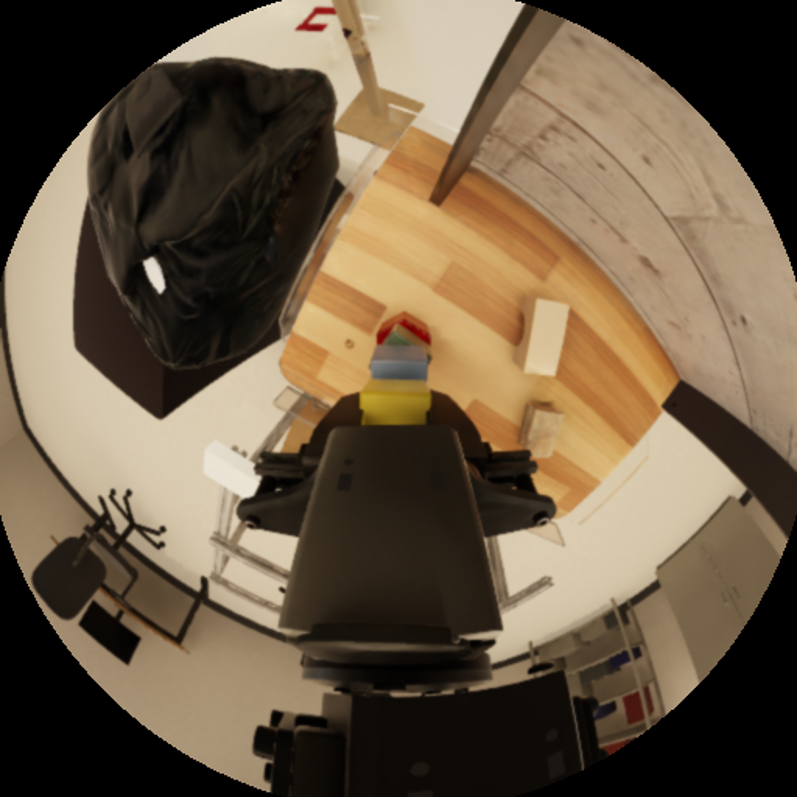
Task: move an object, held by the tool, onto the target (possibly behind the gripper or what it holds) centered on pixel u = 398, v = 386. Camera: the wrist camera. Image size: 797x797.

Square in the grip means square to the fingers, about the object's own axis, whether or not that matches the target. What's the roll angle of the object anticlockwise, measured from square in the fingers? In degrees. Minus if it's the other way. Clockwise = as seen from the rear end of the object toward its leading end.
-2
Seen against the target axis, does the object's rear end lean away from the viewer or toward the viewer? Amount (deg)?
12° toward
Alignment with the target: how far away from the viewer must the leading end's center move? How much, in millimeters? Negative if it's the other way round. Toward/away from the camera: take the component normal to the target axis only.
-8.2
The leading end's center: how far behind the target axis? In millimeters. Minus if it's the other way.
+8.2
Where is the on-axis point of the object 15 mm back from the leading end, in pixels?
(395, 416)
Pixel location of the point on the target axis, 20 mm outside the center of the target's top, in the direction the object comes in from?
(395, 404)
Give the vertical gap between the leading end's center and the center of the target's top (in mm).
7.6
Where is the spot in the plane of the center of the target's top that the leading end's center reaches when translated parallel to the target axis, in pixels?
(397, 401)
